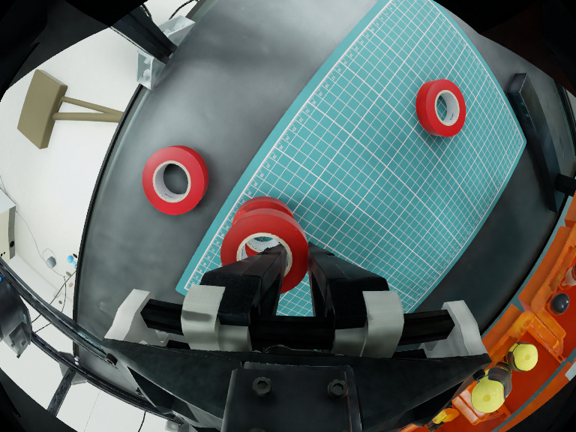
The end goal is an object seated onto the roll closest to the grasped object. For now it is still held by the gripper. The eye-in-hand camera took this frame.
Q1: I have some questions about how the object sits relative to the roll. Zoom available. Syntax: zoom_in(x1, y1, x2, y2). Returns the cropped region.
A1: zoom_in(220, 150, 380, 310)
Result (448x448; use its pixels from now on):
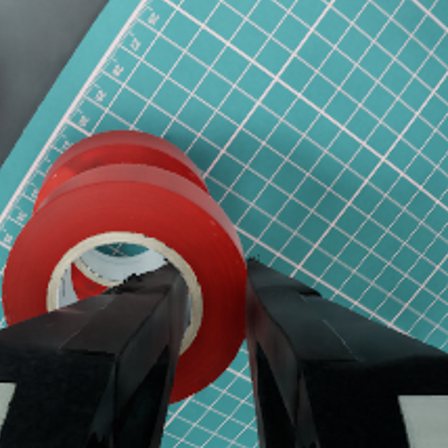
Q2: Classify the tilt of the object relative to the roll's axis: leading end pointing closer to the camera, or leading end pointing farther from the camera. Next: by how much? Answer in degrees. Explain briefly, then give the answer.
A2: If it were straight, the object would be seen about 28° from end-on
It's seen about 23° from end-on
Its rear end leans 28 - 23 = 5° closer to the camera, so its leading end points farther from the camera
Answer: farther, 5°
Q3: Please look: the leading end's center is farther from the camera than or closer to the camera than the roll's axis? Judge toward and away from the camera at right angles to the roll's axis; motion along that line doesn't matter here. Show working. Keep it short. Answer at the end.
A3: Leading end at (131, 275), roll at (123, 237)
Gap along the axis ≈ 37.7 mm
Pushed straight on, it lands at (128, 218)
Its miss has a component of 19.0 px closer to the camera
Scale that way ≈ 2.92 px/mm
Offset = 19.0 / 2.92 = 6.5 mm
Answer: closer
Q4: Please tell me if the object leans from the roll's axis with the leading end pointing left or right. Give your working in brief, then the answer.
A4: Leading end at (131, 275)
10 mm back along its center line: (128, 291)
If it were straight, that would be at (132, 294)
The difference has a component of 4.4 px left
At about 4.05 px/mm, that's 4.4 / 4.05 = 1.1 mm
Its rear end leans asin(1.1 / 10) = 6° that way, so its leading end points right
Answer: right
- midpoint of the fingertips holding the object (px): (220, 284)
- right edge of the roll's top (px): (219, 233)
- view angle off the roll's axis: 25°
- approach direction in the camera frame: [-0.11, -0.35, 0.93]
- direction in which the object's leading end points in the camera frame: [0.00, -0.26, 0.97]
